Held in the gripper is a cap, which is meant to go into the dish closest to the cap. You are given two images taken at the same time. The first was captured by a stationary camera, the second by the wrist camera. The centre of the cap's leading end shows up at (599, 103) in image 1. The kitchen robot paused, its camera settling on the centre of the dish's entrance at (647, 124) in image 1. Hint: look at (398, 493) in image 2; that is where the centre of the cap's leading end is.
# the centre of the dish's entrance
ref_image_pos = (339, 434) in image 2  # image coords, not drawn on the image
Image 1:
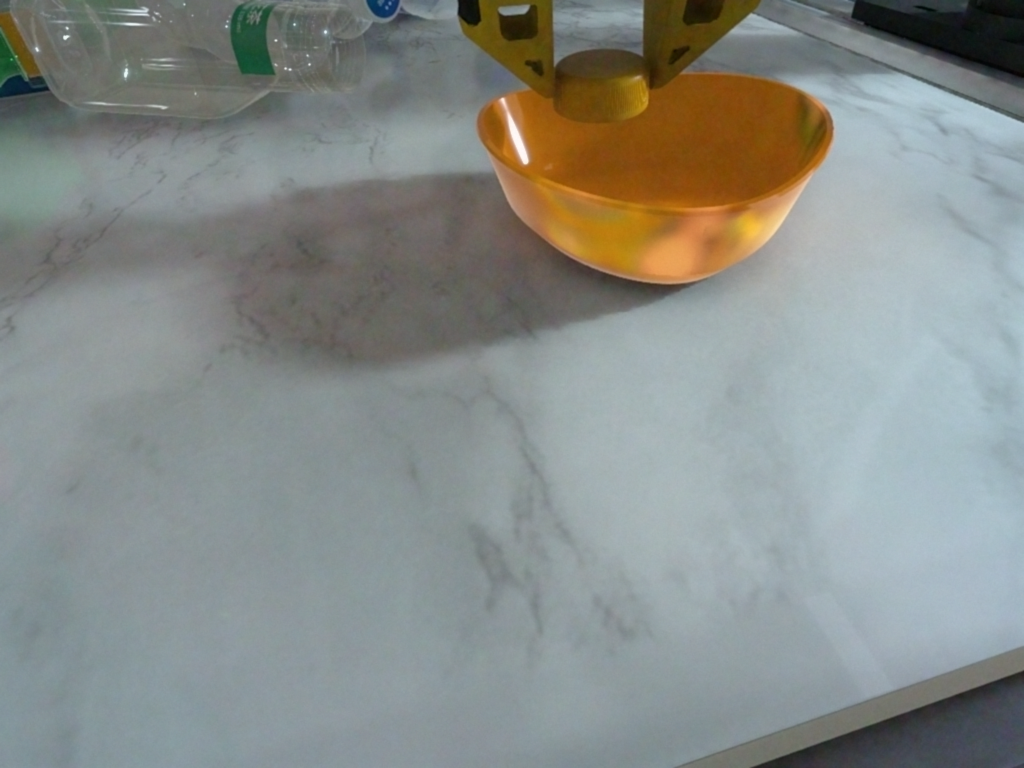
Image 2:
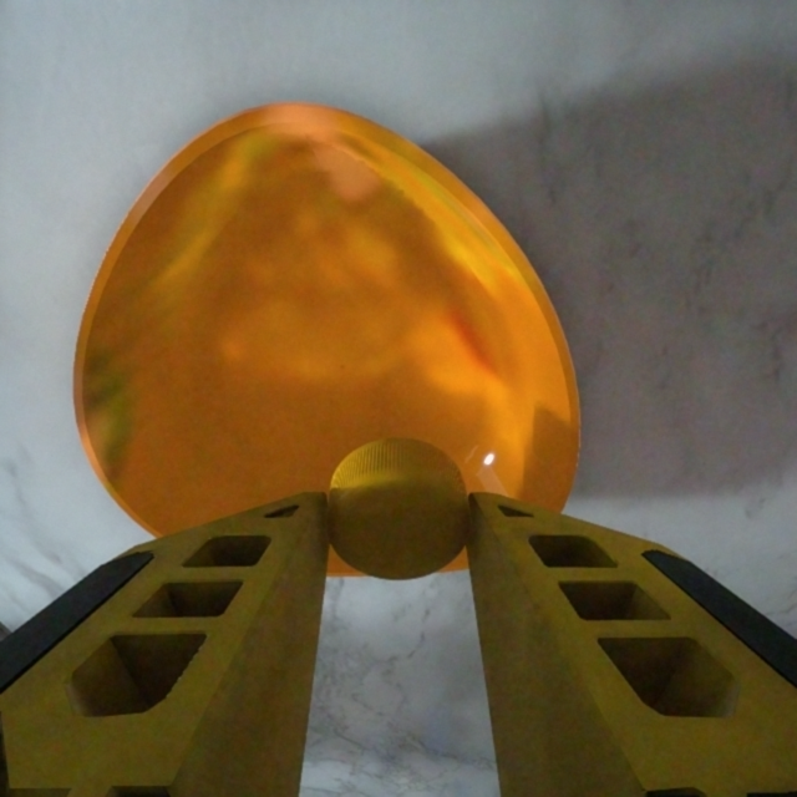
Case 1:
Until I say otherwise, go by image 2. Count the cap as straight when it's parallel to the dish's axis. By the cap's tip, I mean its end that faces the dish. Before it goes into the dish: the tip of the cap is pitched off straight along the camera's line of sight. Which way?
Away from the lens
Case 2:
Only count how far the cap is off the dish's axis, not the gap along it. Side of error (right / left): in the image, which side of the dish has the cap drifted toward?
Right
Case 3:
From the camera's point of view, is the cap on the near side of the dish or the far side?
The far side.
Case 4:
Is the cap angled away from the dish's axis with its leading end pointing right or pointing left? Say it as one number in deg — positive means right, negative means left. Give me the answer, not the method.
0
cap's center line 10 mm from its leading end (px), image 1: (600, 70)
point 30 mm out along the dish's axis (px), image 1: (657, 11)
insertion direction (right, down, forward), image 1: [0.06, 0.73, 0.68]
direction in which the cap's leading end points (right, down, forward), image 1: [0.07, 0.69, 0.72]
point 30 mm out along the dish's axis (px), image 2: (315, 550)
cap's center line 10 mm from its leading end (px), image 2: (398, 526)
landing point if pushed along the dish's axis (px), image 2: (398, 487)
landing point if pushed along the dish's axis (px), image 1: (599, 110)
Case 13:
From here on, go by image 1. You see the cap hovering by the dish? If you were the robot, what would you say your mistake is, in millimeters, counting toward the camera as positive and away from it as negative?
-12 mm
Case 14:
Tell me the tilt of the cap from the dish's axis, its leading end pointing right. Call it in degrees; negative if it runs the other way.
0
